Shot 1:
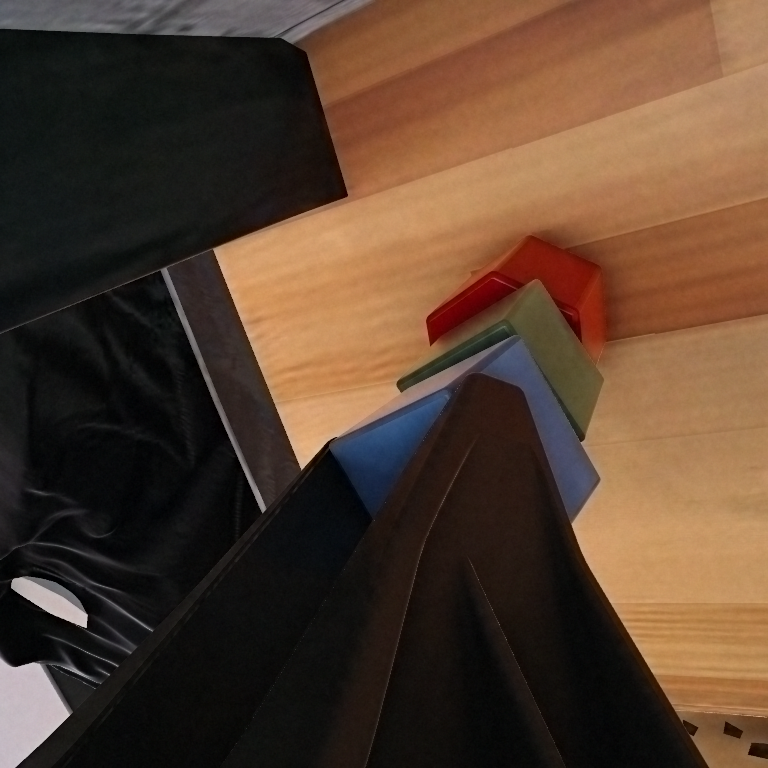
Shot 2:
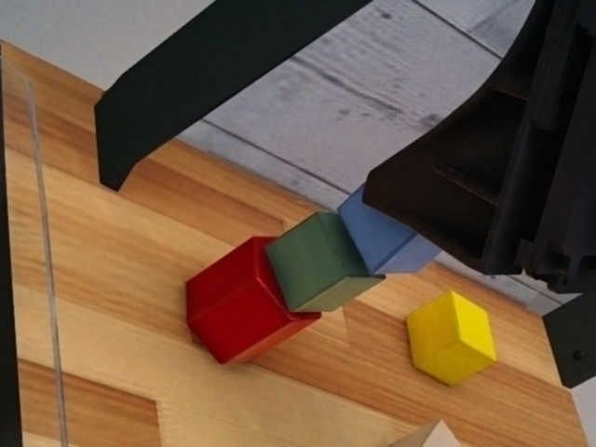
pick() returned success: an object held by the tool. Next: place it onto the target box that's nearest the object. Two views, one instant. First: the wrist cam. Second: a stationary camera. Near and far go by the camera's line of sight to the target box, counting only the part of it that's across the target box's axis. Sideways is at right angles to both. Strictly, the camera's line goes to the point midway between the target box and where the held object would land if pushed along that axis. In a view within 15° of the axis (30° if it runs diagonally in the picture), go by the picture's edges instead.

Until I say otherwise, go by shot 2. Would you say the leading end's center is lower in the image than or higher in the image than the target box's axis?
lower
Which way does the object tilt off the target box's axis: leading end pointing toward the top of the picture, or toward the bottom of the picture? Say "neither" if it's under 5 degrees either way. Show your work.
Leading end at (376, 241)
10 mm back along its center line: (393, 226)
If it were straight, that would be at (396, 229)
The difference has a component of 3.8 px toward the top of the picture
At about 2.64 px/mm, that's 3.8 / 2.64 = 1.4 mm
Its tail end leans asin(1.4 / 10) = 8° that way, so its leading end points toward the bottom of the picture
Answer: down
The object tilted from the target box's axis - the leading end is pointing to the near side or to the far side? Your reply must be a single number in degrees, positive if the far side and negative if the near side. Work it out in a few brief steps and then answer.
If it were straight, the object would be seen about 62° from end-on
It's seen about 58° from end-on
Its tail end leans 62 - 58 = 4° to the near side, so its leading end points to the far side
Answer: 4
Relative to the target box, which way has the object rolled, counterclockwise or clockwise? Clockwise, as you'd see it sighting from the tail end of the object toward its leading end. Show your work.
Across its leading end, its midline runs from (359, 209) to (394, 274)
Matched to the target box, that would run from (358, 209) to (395, 274)
So it's rolled about 2° clockwise
Answer: clockwise
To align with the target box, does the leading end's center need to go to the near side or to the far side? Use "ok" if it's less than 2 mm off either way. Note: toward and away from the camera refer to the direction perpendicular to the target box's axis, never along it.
near side
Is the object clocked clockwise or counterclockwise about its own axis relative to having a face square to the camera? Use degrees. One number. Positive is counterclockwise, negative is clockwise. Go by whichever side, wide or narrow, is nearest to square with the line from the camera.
-25
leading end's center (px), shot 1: (499, 431)
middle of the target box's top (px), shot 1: (485, 411)
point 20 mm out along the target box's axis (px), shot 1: (454, 460)
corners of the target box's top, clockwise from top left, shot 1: (391, 384), (505, 318), (587, 442), (467, 493)
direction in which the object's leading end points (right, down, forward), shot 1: [0.54, -0.35, 0.76]
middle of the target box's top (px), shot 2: (353, 244)
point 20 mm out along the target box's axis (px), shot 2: (392, 219)
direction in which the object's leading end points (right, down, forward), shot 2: [-0.60, 0.58, 0.55]
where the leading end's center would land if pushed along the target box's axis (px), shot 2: (362, 250)
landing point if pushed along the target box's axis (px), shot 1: (509, 414)
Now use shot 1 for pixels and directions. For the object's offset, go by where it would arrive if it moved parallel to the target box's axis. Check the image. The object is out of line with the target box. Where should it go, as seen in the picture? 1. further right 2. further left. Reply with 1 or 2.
2
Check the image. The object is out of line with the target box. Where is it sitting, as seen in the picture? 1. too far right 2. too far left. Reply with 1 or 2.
1
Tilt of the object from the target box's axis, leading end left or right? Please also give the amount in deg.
9 degrees right
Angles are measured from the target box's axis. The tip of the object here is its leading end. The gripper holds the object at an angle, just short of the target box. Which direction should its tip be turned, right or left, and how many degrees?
Left, 9 degrees
